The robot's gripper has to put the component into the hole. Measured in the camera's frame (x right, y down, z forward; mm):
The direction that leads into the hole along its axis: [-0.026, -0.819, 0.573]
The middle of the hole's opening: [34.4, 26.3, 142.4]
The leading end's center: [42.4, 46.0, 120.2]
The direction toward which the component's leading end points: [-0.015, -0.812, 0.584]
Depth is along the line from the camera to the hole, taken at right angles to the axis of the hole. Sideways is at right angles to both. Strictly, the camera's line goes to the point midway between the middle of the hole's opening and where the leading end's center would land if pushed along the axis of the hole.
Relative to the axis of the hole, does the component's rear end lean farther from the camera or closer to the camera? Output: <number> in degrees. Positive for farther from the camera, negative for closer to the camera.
-1
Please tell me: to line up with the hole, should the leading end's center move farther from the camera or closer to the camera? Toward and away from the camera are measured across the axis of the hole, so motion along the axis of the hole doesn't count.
farther
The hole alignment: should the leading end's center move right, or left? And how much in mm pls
left, 9.0 mm
